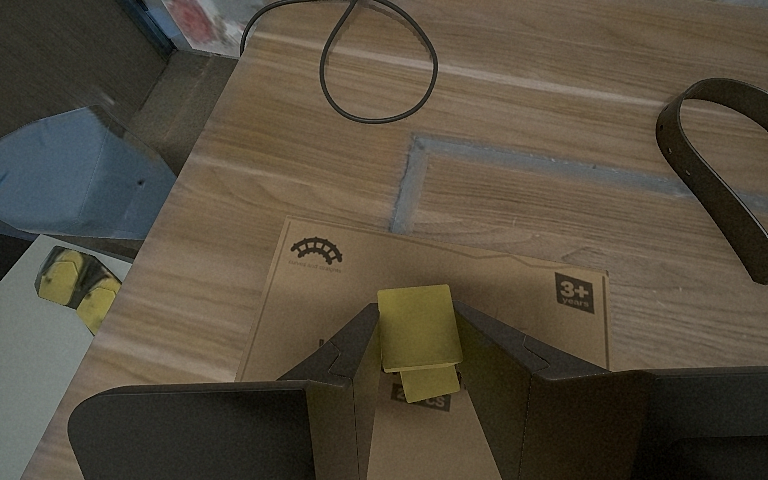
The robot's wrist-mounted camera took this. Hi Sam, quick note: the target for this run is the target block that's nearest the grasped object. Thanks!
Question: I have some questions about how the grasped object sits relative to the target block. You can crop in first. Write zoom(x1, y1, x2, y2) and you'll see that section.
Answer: zoom(290, 220, 540, 470)
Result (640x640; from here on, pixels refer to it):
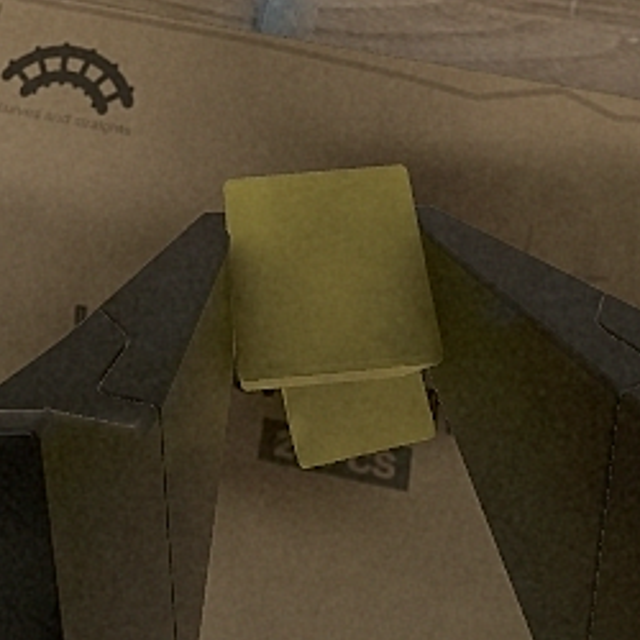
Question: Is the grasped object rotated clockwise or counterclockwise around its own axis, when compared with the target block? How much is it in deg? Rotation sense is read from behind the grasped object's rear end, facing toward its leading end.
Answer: clockwise, 7°
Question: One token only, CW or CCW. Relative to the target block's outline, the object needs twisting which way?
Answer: CCW
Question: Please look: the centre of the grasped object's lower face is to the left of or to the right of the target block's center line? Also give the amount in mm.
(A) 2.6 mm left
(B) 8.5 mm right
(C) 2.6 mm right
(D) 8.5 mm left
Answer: D
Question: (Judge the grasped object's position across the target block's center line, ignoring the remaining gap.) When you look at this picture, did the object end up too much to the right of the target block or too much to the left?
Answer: left
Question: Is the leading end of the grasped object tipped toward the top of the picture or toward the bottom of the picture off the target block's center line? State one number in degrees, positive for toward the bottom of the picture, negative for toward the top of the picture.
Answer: 10
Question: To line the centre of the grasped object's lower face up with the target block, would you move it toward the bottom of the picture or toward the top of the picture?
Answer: down
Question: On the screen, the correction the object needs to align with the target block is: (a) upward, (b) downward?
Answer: (b) downward
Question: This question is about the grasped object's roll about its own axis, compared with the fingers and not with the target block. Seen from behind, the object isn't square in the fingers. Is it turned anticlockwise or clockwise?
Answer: anticlockwise
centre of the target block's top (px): [352, 378]
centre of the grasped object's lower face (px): [313, 296]
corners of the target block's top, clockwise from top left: [268, 320], [400, 290], [439, 438], [300, 471]
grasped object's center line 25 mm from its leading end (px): [328, 265]
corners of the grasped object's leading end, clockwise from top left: [228, 224], [378, 211], [407, 376], [241, 391]
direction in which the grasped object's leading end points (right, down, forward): [0.02, 0.47, 0.88]
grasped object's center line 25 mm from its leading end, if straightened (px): [331, 302]
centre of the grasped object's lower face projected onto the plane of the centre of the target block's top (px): [303, 293]
